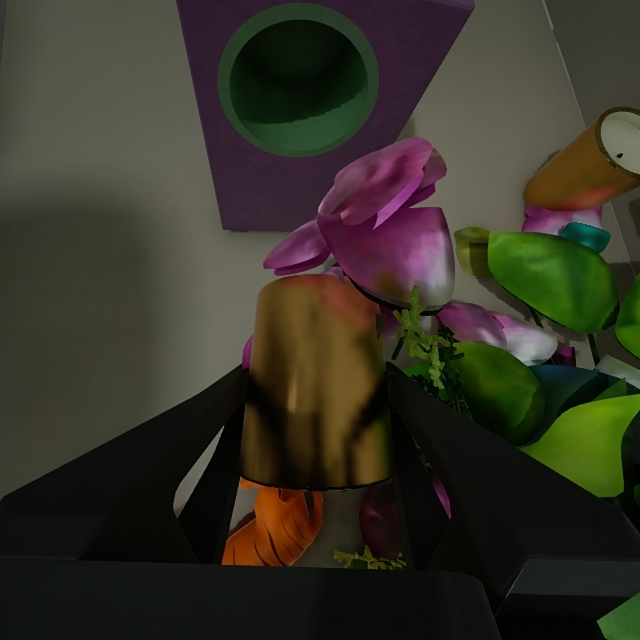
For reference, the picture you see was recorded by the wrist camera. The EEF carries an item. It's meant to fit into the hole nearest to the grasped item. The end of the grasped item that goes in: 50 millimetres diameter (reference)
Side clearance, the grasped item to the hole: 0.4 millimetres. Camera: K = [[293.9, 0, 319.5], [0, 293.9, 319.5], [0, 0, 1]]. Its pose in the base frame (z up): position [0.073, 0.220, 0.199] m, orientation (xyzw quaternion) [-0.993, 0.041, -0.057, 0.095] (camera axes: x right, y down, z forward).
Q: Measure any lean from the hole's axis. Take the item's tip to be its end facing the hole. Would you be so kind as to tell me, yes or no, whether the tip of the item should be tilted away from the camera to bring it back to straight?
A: No
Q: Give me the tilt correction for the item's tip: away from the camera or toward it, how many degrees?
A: Toward the camera, 4°
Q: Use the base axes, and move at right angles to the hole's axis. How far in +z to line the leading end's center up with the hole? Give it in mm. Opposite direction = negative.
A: +19.2
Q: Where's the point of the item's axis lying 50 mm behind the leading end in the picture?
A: (317, 429)
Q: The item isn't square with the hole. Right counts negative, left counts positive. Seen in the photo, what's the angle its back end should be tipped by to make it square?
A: -6°
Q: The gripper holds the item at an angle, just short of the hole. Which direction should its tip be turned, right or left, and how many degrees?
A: Left, 6 degrees
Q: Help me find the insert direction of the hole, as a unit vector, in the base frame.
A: [0.00, 1.00, 0.00]
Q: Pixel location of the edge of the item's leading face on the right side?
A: (377, 295)
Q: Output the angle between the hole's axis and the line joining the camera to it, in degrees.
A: 42°
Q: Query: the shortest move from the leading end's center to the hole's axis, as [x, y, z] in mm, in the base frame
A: [-2.4, 0.0, 19.2]
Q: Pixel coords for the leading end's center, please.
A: (318, 295)
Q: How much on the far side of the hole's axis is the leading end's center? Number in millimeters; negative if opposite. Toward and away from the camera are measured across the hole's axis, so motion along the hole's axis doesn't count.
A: +19.4
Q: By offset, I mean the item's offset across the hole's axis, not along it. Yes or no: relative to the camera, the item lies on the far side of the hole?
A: Yes
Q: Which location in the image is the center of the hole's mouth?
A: (300, 100)
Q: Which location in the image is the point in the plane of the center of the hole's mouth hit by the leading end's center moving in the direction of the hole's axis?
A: (303, 140)
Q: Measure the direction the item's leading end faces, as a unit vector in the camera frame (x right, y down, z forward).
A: [0.01, -0.97, 0.26]
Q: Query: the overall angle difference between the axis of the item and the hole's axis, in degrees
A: 7°
